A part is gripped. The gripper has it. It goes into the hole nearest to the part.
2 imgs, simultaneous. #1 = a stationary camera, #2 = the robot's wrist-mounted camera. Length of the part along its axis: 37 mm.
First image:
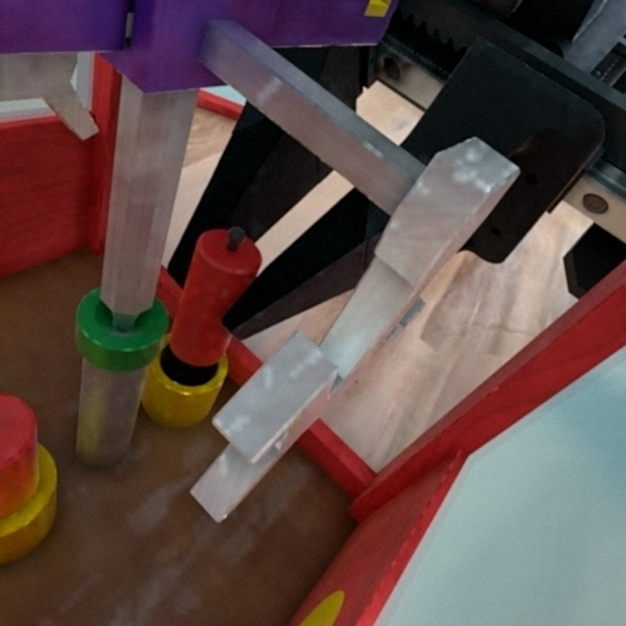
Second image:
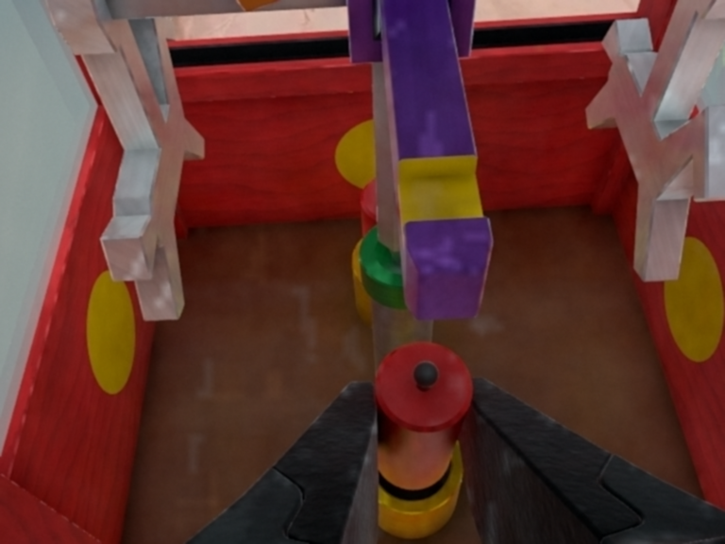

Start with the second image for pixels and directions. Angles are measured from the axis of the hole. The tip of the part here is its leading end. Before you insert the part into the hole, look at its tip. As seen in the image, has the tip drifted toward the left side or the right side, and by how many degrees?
The left side, 2 degrees

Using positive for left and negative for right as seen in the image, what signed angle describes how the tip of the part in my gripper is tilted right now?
2°

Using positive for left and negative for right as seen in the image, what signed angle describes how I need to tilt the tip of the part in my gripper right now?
-2°

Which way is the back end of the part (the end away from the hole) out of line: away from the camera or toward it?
Toward it

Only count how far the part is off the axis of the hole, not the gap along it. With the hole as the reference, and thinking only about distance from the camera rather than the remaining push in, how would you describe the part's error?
Closer to the camera than the target

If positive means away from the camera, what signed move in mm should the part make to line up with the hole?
+1 mm

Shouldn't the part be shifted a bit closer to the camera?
No
